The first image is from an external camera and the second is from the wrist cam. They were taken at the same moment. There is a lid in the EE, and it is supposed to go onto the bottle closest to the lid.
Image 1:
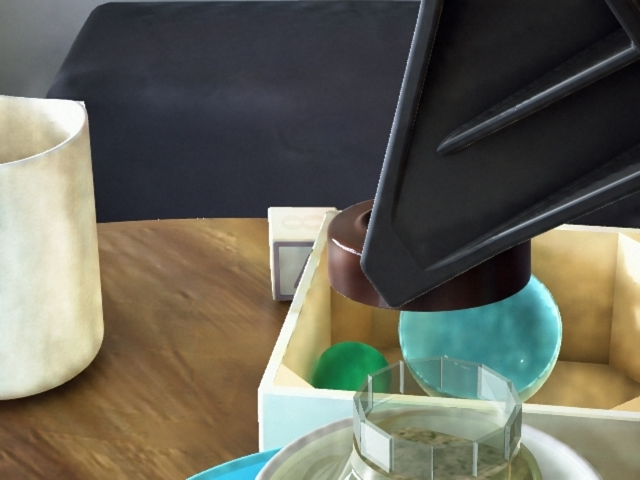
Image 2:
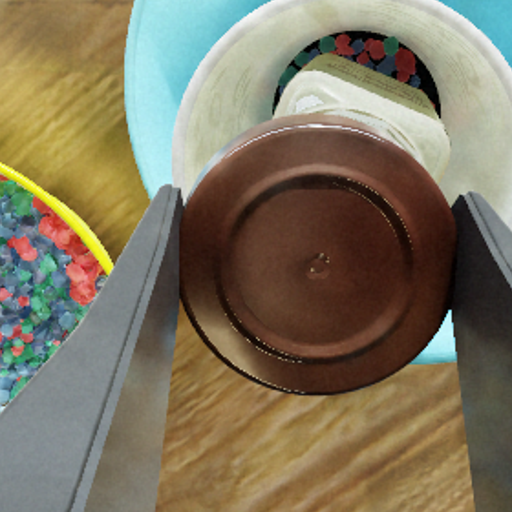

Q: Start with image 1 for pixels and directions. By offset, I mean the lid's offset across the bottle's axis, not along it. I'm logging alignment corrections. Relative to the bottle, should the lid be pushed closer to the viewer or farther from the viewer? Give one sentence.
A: It should be pushed farther from the viewer.

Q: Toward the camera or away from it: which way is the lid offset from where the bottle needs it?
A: Toward

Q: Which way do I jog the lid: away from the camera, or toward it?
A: away

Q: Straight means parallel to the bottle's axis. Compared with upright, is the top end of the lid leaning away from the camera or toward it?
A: away

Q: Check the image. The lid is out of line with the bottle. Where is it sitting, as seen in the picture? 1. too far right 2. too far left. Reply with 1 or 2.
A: 2

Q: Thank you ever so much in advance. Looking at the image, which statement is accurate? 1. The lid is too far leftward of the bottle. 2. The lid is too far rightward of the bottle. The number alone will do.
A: 1
